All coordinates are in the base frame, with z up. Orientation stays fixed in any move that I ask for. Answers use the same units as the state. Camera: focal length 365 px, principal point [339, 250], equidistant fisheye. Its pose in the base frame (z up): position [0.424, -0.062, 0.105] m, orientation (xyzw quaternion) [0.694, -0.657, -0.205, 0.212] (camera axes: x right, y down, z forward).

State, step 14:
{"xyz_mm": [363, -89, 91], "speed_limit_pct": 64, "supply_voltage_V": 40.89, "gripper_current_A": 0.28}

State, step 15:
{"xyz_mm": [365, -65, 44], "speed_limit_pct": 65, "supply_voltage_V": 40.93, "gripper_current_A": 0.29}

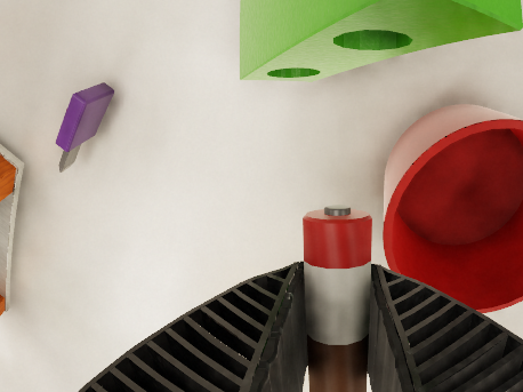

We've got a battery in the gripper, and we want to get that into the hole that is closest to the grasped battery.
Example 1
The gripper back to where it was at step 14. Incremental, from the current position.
[-2, -24, 47]
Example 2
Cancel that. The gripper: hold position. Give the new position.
[365, -65, 44]
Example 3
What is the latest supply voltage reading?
40.93 V
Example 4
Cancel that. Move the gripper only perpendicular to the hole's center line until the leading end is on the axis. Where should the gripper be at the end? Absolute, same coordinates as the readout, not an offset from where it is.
[364, -73, 40]
